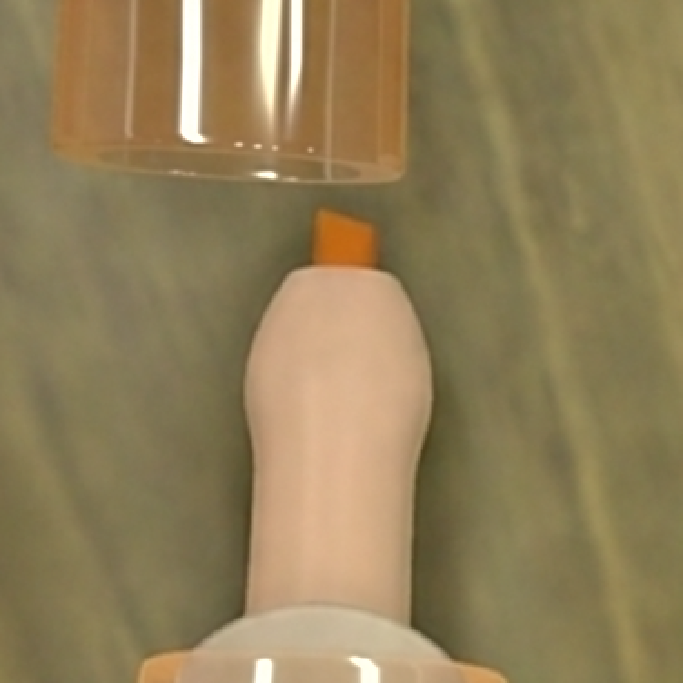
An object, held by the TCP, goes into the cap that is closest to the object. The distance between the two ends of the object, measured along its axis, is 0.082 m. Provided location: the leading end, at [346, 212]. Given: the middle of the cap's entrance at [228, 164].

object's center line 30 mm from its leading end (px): [327, 625]

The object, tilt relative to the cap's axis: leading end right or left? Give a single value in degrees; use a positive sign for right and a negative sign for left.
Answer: 1
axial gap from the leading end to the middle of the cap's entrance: 0.003 m

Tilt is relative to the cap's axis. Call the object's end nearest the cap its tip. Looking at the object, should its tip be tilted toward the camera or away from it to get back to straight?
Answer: toward

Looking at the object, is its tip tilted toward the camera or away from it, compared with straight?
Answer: away

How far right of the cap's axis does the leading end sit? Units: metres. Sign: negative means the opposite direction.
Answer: 0.008

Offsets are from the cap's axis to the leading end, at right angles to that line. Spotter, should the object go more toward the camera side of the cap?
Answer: No
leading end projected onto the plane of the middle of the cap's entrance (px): [348, 168]
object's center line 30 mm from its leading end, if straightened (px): [328, 635]
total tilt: 16°
